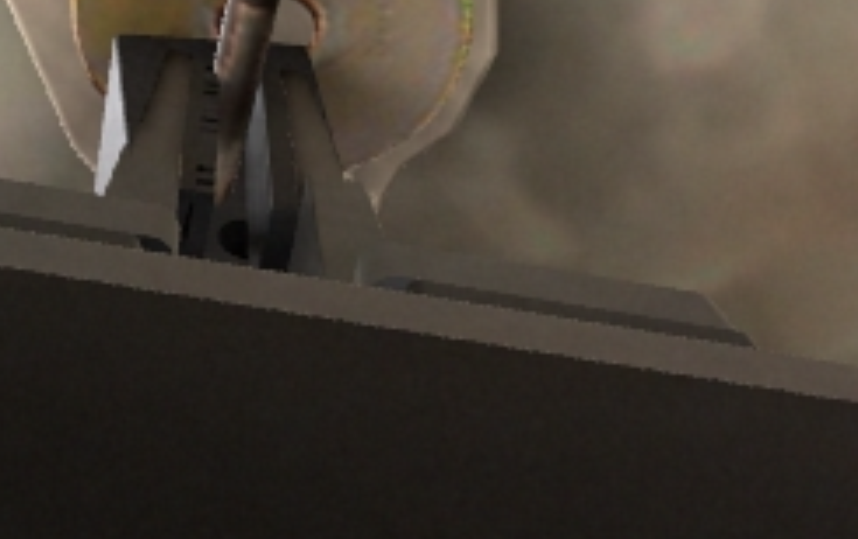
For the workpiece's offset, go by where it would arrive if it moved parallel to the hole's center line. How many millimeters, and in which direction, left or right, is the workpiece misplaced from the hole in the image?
7 mm, left
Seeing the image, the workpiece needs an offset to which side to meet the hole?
The right
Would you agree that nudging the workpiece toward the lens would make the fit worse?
No
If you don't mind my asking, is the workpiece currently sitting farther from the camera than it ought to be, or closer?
farther
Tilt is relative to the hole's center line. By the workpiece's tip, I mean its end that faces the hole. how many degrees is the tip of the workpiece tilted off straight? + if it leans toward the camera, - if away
-11.8°
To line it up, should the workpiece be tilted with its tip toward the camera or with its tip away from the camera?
Tilt it 11.8° with its tip toward the camera.
